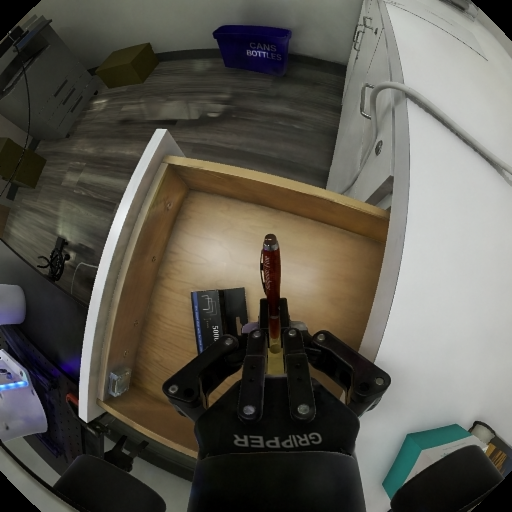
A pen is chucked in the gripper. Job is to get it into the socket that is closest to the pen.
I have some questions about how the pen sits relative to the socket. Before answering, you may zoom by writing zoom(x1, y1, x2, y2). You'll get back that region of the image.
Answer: zoom(230, 280, 330, 380)
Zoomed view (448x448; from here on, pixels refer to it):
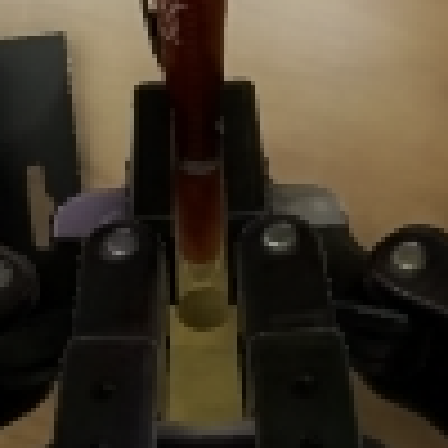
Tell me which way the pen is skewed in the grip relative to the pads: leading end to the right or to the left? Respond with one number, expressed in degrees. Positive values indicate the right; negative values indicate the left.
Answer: 0
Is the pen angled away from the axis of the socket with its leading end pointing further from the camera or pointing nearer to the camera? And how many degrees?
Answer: further, 14°
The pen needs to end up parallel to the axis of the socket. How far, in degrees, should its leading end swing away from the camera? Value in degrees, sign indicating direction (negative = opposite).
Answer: -14
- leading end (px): x=201, y=278
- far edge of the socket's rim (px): x=203, y=287
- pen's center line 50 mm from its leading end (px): x=197, y=157
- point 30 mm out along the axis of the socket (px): x=199, y=221
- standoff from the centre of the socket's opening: 9 mm
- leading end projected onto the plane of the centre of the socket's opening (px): x=203, y=302
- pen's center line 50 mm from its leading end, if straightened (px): x=191, y=115
